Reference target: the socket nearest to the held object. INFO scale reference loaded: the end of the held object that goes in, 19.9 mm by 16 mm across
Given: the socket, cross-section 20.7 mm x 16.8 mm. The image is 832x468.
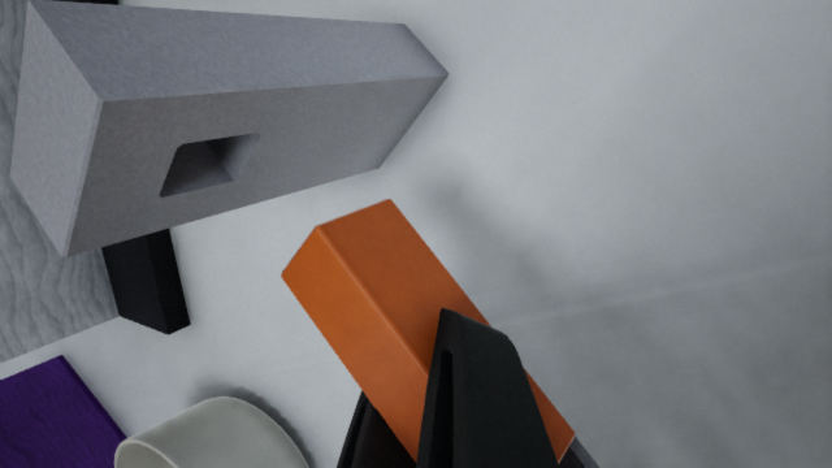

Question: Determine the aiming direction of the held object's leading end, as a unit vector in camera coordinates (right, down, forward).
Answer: [-0.61, -0.77, 0.17]
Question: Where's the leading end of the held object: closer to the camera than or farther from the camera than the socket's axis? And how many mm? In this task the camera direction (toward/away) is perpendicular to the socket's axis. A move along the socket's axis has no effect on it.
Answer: closer, 16.2 mm
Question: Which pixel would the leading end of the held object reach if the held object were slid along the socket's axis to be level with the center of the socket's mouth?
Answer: (230, 99)
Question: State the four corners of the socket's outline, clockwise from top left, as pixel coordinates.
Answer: (178, 144), (262, 131), (238, 180), (157, 198)
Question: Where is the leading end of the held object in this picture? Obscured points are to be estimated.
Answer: (335, 234)
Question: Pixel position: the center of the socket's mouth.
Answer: (211, 164)
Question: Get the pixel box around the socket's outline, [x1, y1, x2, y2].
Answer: [157, 131, 262, 198]
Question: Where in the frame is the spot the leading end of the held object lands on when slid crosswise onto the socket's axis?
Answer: (302, 285)
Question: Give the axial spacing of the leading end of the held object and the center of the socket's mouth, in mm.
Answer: 34.3 mm
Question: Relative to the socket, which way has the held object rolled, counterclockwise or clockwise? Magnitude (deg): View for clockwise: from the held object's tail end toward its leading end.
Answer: counterclockwise, 1°
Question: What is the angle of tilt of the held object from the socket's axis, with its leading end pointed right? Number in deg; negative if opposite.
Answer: 1
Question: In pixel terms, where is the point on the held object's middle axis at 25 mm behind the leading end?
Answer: (419, 345)
